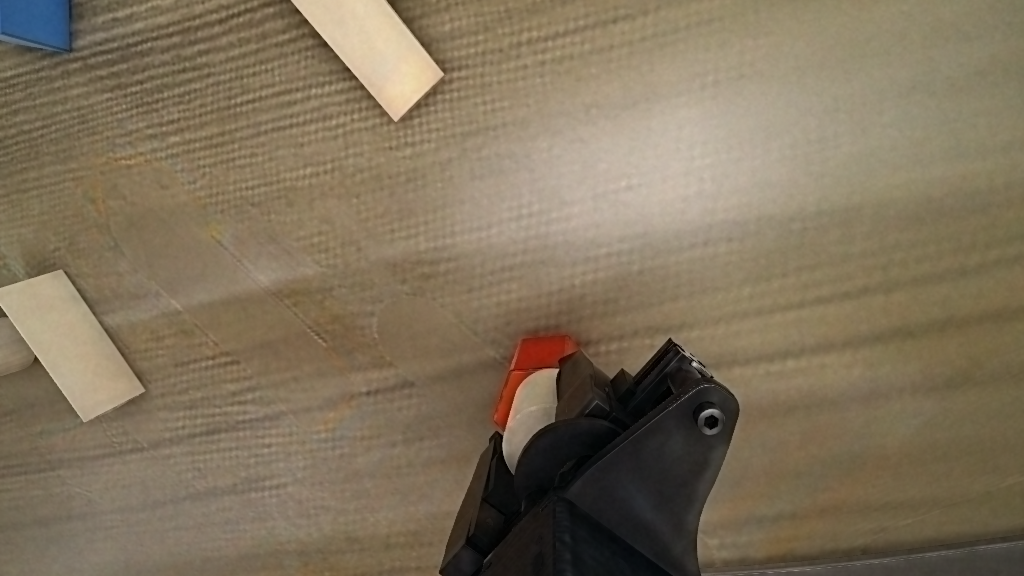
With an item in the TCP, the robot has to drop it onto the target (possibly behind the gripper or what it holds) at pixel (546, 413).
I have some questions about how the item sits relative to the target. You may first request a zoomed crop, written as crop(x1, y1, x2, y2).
crop(450, 300, 680, 530)
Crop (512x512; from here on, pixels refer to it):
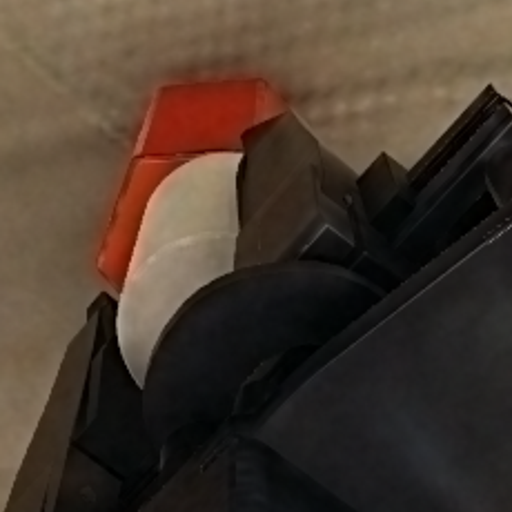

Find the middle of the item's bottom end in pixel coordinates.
(232, 238)

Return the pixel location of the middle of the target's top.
(215, 253)

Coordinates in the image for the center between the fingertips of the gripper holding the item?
(229, 260)

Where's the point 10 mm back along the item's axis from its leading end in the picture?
(230, 266)

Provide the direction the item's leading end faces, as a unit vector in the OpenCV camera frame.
[0.12, -0.20, 0.97]

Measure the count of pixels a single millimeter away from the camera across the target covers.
5.4

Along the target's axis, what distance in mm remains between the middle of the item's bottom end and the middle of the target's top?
10.2 mm

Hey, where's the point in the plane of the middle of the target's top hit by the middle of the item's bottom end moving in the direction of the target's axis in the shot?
(235, 211)

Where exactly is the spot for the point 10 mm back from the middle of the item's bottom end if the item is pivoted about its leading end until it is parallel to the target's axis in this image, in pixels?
(229, 266)

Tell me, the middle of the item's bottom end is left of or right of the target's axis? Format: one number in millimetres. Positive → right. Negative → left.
2.5

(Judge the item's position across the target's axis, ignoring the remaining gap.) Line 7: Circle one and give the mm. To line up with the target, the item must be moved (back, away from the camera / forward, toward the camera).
Back, away from the camera, 8.1 mm

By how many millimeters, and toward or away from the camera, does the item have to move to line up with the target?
8.1 mm away from the camera.

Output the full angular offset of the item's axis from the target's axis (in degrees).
0.5°
